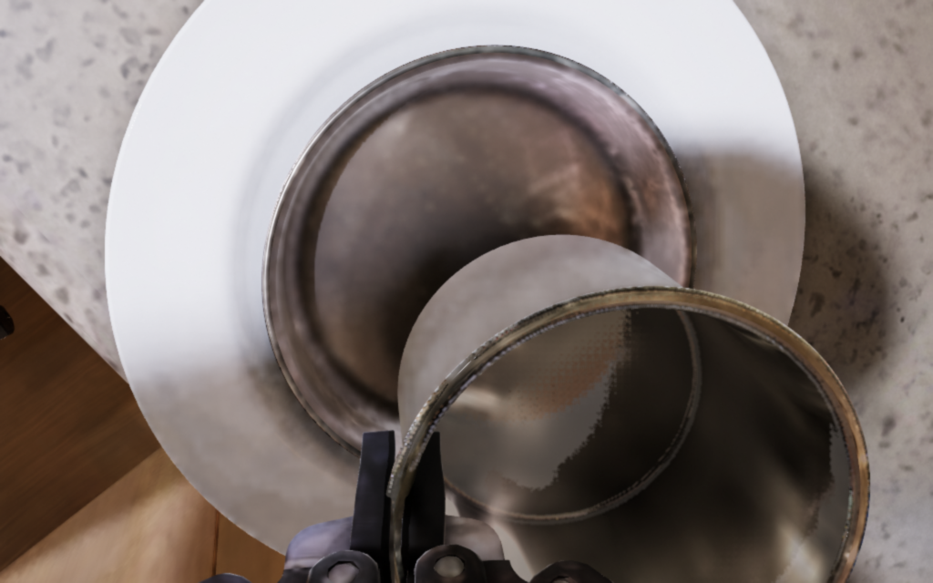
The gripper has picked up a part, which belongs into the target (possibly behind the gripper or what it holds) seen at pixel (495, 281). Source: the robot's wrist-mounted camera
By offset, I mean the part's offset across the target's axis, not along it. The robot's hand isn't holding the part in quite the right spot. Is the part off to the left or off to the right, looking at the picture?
It's off to the right.
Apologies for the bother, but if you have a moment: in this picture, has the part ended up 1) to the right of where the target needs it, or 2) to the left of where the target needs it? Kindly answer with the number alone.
1
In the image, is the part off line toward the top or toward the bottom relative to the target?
Toward the bottom
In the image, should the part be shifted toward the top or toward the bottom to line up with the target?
Toward the top
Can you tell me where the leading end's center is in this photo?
[552, 385]
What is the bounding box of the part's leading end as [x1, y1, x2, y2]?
[400, 235, 700, 520]
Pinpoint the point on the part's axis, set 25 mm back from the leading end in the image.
[571, 419]
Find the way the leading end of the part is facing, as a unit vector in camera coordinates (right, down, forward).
[-0.10, -0.25, 0.96]
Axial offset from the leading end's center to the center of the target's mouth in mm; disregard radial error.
10 mm
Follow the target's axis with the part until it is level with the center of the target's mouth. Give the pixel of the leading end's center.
[541, 373]
